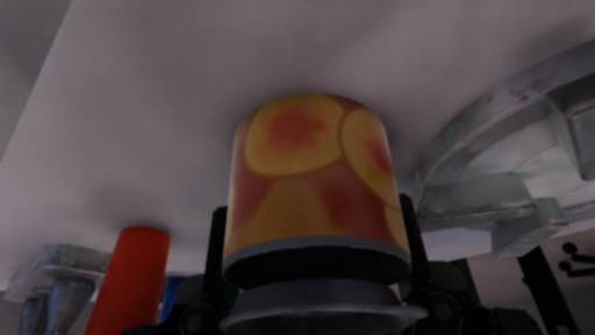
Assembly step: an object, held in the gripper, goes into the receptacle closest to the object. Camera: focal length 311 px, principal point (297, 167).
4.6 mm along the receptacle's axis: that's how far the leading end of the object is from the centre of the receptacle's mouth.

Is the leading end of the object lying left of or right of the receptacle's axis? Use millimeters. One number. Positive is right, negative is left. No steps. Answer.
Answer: -0.7

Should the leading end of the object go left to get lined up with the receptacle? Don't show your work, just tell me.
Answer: no

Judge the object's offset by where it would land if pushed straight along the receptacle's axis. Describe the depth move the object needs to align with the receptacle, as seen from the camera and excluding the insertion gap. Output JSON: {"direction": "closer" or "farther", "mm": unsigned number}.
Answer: {"direction": "closer", "mm": 12.0}

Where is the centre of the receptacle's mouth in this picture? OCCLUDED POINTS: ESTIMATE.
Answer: (316, 277)

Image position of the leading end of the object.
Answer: (315, 299)

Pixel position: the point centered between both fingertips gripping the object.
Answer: (310, 196)

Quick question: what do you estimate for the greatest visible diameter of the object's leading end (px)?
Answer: 161

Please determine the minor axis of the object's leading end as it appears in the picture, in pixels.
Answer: 36

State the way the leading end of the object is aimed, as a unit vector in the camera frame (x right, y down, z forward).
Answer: [-0.03, -0.82, 0.57]

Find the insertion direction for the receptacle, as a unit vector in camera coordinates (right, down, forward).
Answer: [-0.02, -0.83, 0.56]

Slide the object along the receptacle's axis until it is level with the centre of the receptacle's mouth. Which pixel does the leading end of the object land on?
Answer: (314, 286)

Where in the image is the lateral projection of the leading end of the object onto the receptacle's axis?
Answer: (317, 292)
